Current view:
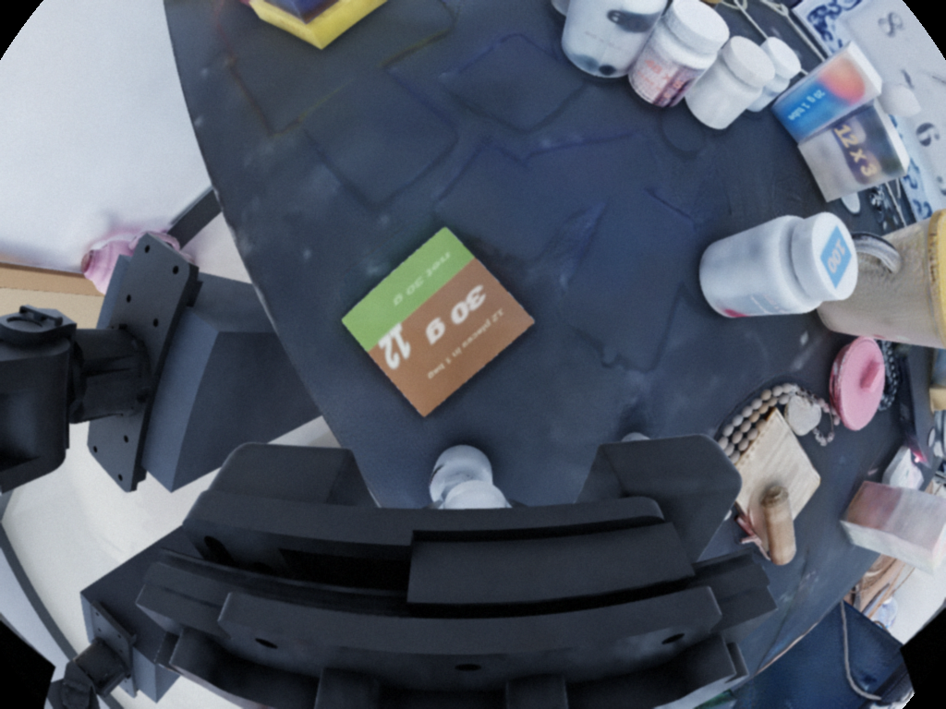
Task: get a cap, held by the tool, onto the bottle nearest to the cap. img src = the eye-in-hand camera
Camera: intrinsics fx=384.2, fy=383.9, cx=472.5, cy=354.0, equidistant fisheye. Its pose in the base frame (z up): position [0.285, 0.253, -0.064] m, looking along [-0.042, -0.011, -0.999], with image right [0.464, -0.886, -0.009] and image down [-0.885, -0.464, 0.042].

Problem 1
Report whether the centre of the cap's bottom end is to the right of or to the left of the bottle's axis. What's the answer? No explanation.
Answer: Right

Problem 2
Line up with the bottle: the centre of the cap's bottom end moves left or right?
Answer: Left

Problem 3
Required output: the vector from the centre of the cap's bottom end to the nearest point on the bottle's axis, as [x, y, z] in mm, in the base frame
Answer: [-5.8, 5.4, 0.0]

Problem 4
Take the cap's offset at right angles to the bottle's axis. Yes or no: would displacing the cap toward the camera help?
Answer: No

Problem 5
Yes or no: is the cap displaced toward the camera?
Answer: Yes

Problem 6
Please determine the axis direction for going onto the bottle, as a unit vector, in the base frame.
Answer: [0.00, 0.00, -1.00]

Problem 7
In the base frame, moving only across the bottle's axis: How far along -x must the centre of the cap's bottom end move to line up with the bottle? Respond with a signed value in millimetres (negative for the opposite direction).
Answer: +5.8

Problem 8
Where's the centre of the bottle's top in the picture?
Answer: (459, 500)

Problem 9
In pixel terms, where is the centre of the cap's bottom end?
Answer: (475, 507)

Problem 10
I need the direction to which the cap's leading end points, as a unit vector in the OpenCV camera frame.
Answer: [0.00, -0.05, 1.00]

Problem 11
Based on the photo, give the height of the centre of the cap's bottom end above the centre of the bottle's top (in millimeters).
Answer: 13.3 mm

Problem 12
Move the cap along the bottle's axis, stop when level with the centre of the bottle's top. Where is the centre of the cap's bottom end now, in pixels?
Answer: (475, 495)
